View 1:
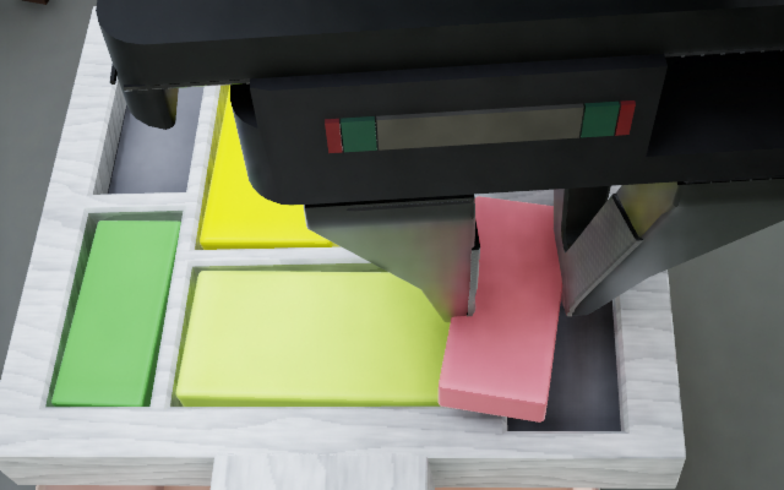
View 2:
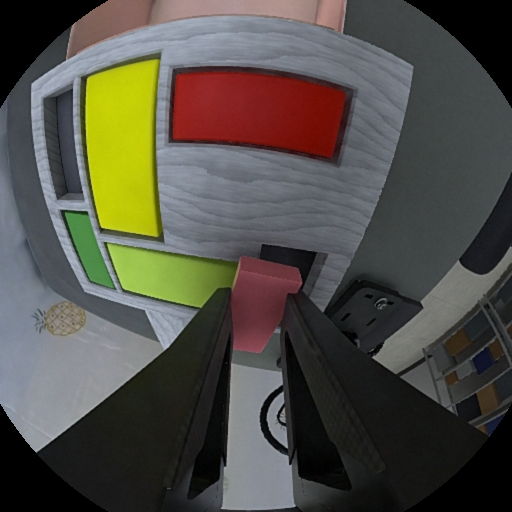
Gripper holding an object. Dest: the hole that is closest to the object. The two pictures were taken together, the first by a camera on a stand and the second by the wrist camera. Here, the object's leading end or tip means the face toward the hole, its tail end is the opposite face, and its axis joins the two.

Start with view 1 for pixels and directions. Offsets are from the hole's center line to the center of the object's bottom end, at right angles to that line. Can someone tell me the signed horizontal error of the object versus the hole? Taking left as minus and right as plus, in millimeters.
-10 mm

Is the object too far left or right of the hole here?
left

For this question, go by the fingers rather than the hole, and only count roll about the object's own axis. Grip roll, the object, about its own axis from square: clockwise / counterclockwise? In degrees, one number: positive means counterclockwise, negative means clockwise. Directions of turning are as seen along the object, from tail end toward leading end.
-14.1

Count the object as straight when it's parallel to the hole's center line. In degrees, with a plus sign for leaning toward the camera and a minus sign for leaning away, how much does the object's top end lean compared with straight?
-4.4°

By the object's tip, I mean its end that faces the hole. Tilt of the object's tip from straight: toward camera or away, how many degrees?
Toward, 4.4°

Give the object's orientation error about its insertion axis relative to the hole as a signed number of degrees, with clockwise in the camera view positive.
8.4°

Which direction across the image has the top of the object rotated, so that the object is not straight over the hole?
Right

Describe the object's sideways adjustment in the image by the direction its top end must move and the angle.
Left, 4.2°

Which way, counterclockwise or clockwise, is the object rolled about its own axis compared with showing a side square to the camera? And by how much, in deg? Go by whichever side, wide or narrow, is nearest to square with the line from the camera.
3.3° clockwise

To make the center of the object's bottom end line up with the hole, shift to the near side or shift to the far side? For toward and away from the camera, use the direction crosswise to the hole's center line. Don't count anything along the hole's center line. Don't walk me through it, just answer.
Far side
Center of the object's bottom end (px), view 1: (506,314)
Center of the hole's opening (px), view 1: (560,318)
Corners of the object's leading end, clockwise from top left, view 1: (474,216), (569,229), (543,424), (437,407)
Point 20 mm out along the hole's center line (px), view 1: (562,266)
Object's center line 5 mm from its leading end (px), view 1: (508,299)
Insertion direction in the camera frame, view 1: [0.11, 0.51, 0.85]
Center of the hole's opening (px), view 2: (280,296)
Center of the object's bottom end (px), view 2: (252,306)
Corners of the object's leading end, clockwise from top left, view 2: (241,254), (299,267), (260,339), (218,333)
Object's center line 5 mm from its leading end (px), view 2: (252,316)
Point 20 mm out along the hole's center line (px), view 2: (281,341)
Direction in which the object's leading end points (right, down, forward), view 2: [-0.02, -0.56, 0.83]
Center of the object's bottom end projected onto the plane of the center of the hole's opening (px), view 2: (253,295)
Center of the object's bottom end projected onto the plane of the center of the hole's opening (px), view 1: (507,326)

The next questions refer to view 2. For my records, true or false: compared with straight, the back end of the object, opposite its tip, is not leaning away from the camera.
True
